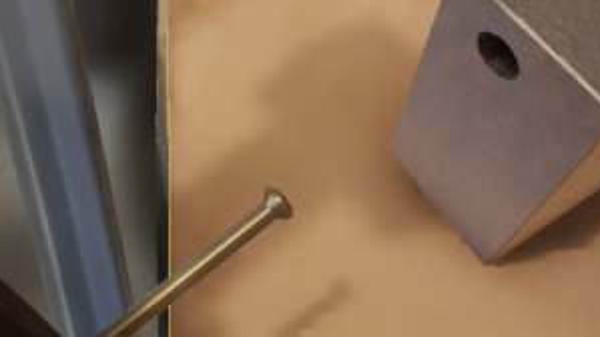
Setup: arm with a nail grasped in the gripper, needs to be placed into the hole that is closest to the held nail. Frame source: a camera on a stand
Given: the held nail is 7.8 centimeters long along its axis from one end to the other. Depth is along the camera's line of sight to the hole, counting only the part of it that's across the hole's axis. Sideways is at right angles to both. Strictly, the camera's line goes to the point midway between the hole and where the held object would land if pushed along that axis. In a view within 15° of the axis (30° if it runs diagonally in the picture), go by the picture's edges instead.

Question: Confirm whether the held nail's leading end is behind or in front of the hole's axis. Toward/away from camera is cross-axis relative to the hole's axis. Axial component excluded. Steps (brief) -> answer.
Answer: Leading end at (284, 198), hole at (497, 55)
Gap along the axis ≈ 33.6 mm
Pushed straight in, it lands at (496, 67)
Its miss has a component of 7.7 px away from the viewer
Scale that way ≈ 3.92 px/mm
Offset = 7.7 / 3.92 = 2.0 mm
Final answer: Behind

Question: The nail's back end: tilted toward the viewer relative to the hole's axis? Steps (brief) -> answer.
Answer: If it were straight, the nail would be seen about 78° from end-on
It's seen about 86° from end-on
Its back end leans 86 - 78 = 8° away from the viewer, so its leading end points toward the viewer
Final answer: No

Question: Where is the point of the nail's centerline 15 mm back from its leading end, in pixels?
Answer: (188, 276)

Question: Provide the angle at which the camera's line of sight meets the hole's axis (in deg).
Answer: 60°

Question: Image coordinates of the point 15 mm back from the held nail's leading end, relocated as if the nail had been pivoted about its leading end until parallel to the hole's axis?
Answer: (179, 263)
